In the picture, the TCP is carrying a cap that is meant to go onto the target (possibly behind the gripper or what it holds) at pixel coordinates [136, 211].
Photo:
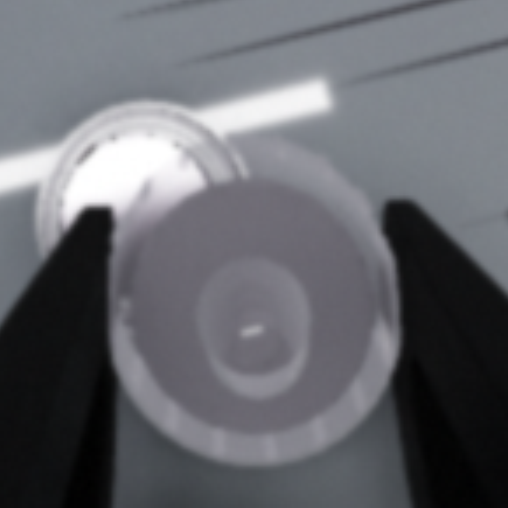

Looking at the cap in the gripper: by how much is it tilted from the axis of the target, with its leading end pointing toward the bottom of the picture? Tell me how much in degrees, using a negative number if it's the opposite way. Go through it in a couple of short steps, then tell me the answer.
Leading end at (247, 272)
20 mm back along its center line: (257, 345)
If it were straight, that would be at (251, 269)
The difference has a component of 76.2 px toward the bottom of the picture
At about 12.15 px/mm, that's 76.2 / 12.15 = 6.3 mm
Its tail end leans asin(6.3 / 20) = 18° that way, so its leading end points toward the top of the picture
Answer: -18
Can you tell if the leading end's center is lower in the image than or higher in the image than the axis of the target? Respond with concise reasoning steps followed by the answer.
Leading end at (247, 272), target at (136, 211)
Gap along the axis ≈ 14.0 mm
Pushed straight on, it lands at (245, 274)
Its miss has a component of 62.9 px toward the bottom of the picture
Scale that way ≈ 8.53 px/mm
Offset = 62.9 / 8.53 = 7.4 mm
Answer: Lower
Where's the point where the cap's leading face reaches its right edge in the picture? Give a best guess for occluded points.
(389, 271)
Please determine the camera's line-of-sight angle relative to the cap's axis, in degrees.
18
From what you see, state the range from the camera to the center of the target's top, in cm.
13.1 cm
